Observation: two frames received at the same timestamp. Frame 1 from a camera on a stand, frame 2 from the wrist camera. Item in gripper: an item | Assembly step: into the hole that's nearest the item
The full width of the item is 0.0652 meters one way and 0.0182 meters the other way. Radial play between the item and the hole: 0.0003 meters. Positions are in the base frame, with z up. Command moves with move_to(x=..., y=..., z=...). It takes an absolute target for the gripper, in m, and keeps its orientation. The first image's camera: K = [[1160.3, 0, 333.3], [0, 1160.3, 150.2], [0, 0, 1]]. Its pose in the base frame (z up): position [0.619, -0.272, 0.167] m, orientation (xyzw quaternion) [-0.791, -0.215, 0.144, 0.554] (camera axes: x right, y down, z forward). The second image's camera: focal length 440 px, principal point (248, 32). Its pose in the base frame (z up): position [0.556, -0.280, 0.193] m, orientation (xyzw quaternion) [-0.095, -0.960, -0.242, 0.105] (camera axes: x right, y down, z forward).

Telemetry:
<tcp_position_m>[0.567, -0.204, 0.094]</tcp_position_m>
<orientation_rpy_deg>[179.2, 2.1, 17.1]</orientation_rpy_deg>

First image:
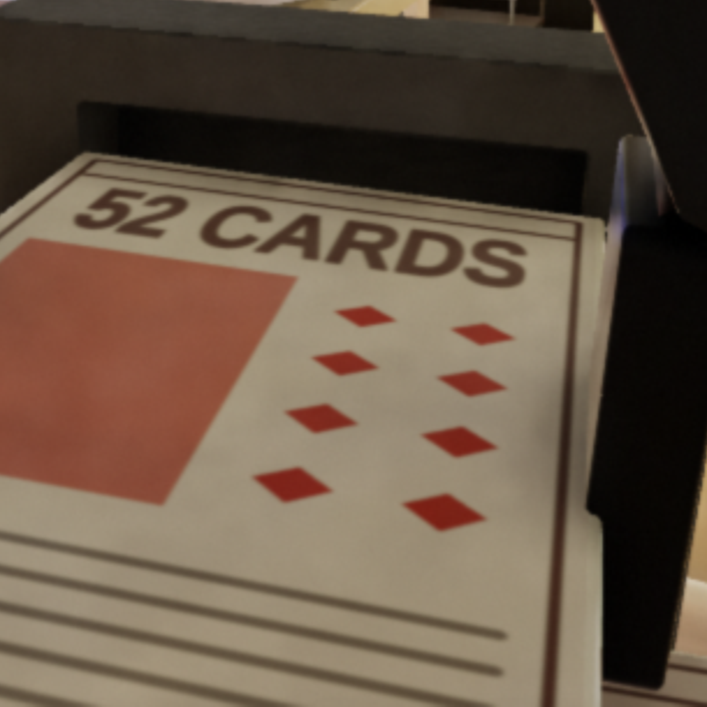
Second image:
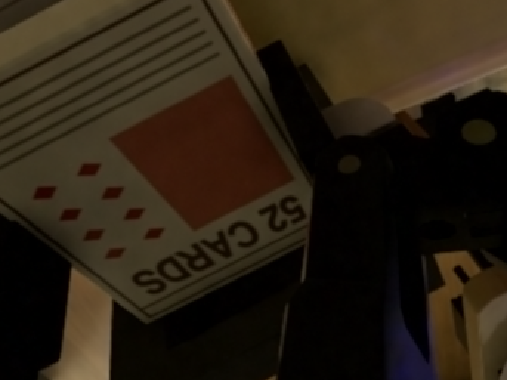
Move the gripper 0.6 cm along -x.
move_to(x=0.561, y=-0.204, z=0.094)

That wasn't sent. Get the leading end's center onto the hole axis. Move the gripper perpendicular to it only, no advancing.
move_to(x=0.565, y=-0.205, z=0.099)
